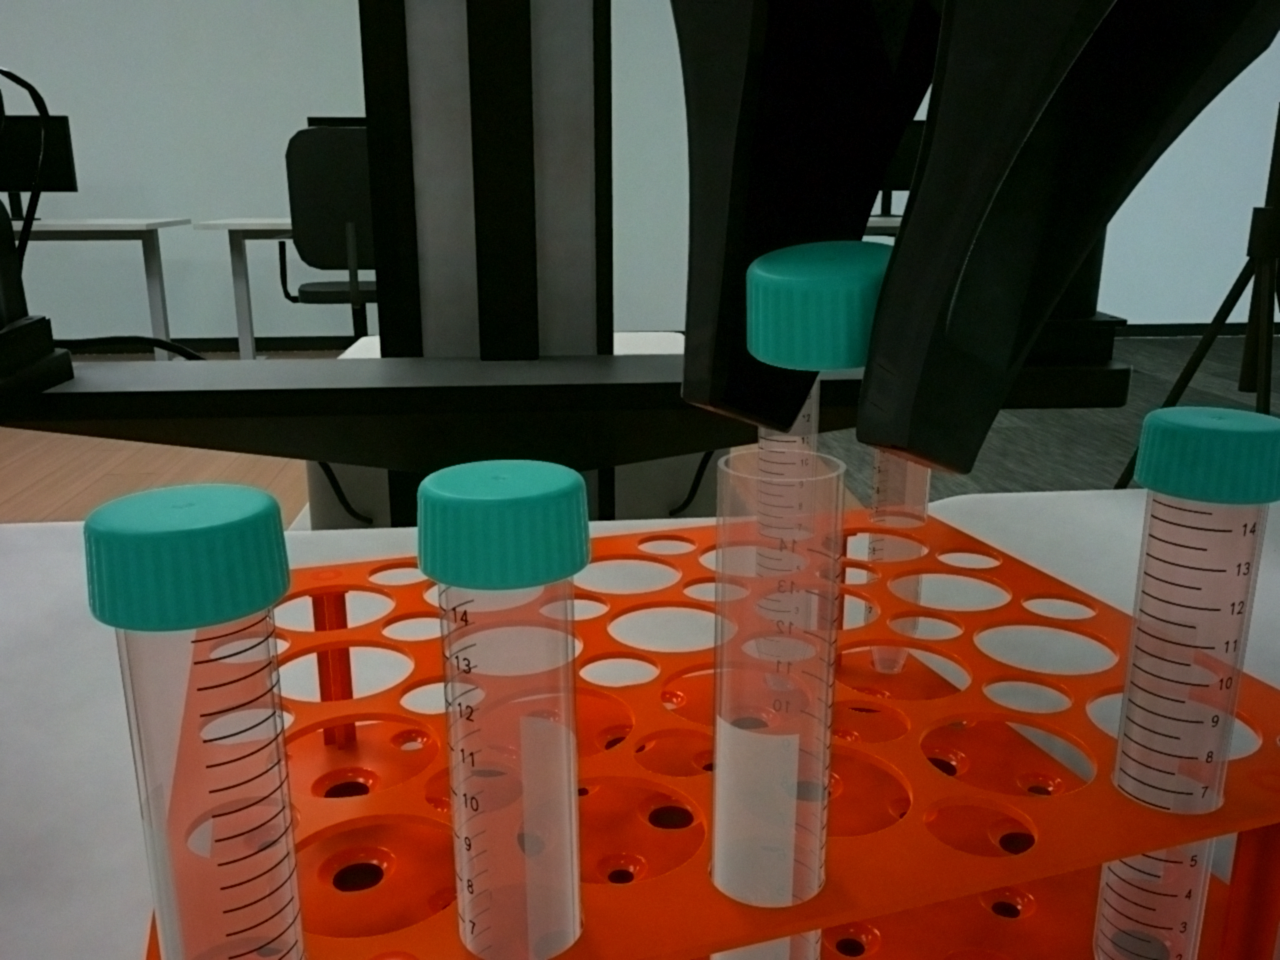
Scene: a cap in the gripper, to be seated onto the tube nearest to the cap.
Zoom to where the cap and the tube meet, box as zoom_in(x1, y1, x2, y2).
zoom_in(690, 160, 1070, 540)
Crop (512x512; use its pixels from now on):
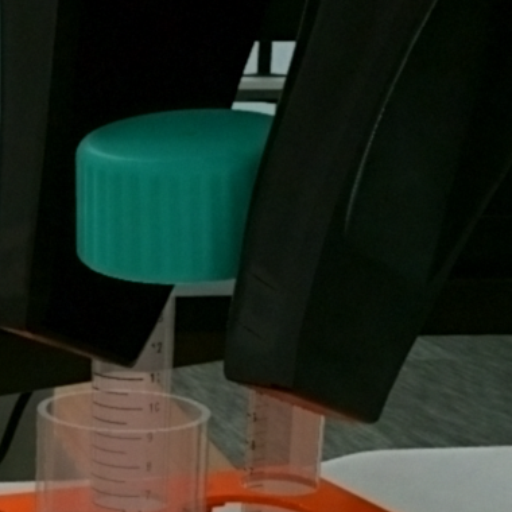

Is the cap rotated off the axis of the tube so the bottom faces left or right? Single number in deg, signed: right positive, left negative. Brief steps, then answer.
Bottom at (190, 245)
10 mm back along its center line: (187, 140)
If it were straight, that would be at (195, 137)
The difference has a component of 8.3 px left
At about 11.11 px/mm, that's 8.3 / 11.11 = 0.7 mm
Its tail end leans asin(0.7 / 10) = 4° that way, so its bottom points right
Answer: 4

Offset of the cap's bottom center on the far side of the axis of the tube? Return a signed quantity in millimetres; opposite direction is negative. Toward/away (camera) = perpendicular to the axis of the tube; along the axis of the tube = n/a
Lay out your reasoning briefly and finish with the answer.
Bottom at (190, 245), tube at (123, 409)
Gap along the axis ≈ 16.3 mm
Pushed straight on, it lands at (182, 414)
Its miss has a component of 2.4 px closer to the camera
Scale that way ≈ 2.55 px/mm
Offset = 2.4 / 2.55 = 0.9 mm
Answer: -0.9

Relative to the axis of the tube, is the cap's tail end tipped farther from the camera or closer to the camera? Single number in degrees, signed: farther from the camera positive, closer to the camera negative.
-11

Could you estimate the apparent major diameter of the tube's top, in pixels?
172

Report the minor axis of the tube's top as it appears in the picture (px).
42

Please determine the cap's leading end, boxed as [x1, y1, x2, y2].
[77, 211, 307, 284]

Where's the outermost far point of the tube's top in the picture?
(125, 389)

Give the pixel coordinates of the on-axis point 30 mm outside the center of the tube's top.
(134, 95)

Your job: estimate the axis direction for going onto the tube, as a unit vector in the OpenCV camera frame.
[0.00, 0.96, 0.26]

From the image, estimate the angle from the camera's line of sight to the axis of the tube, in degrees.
76

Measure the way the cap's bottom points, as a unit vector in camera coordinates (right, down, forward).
[0.10, 0.90, 0.42]

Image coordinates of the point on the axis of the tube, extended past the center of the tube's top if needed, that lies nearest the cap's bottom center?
(129, 243)
